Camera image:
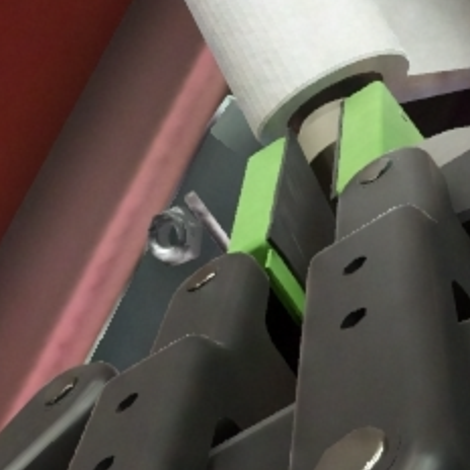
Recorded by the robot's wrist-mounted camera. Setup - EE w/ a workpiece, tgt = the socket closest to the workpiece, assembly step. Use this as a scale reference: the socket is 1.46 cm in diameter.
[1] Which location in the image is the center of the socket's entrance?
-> (335, 103)
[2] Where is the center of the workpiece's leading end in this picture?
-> (331, 117)
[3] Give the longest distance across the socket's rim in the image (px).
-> 94
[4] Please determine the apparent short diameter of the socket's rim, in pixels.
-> 31
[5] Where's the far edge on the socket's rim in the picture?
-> (342, 116)
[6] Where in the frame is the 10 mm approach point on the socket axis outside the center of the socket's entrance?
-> (367, 159)
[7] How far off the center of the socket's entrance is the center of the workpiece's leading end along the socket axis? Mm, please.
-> 2.4 mm
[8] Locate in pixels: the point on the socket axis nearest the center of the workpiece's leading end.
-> (342, 116)
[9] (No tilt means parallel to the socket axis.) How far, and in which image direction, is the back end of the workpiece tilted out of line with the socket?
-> 2.4° to the left
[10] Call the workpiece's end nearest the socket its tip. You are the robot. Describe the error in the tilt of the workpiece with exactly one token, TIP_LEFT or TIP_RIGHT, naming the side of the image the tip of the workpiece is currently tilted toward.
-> TIP_RIGHT
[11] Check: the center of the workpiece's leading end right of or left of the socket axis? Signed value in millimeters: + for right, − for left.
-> -1.6
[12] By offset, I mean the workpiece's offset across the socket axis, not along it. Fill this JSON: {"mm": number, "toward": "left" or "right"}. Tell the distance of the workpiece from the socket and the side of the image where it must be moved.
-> {"mm": 1.6, "toward": "right"}
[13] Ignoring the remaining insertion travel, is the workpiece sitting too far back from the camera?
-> No.
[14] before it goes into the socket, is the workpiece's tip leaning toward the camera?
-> no
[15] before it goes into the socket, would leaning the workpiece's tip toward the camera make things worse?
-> no
